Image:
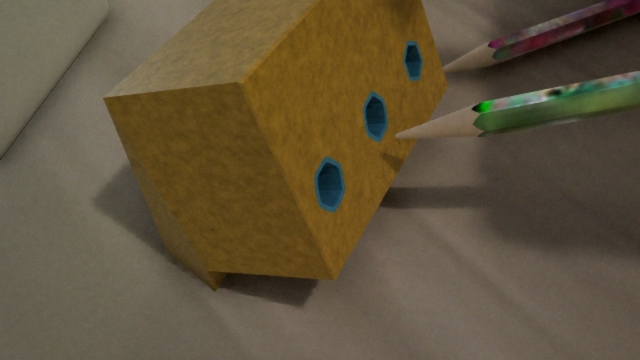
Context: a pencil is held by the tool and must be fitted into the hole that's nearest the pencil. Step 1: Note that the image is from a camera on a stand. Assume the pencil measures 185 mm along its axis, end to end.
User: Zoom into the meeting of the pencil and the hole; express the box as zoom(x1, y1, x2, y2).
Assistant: zoom(320, 20, 530, 230)
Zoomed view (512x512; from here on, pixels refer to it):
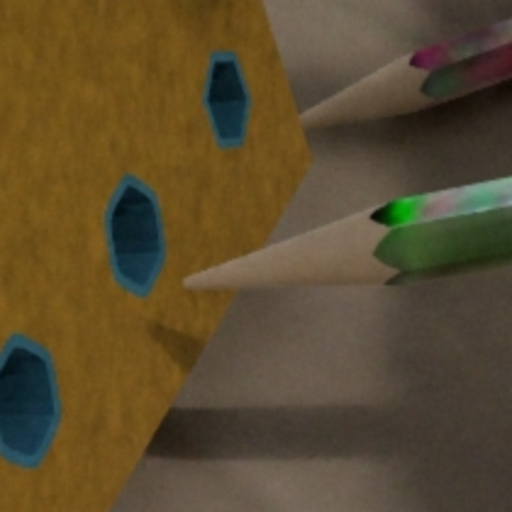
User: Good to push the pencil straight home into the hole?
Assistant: No. Tilt the pencil's back end 7 degrees down in the image and 11 degrees toward the camera, pivoting on its leading end. Shift the pencil 5 mm up in the image and 4 mm away from the camera. Then slide it straight in.
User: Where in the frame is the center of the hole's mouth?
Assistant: [135, 236]
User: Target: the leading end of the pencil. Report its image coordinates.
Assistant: [185, 283]
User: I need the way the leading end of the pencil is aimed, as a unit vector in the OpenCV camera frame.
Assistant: [-0.91, 0.16, 0.39]
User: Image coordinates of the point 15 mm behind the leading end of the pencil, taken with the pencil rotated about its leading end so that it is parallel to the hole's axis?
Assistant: [338, 275]
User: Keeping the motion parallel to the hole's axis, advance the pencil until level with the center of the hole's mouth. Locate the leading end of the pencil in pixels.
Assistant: [118, 287]
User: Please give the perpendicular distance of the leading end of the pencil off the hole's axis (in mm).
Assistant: 6
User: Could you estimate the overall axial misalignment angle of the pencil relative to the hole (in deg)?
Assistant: 13
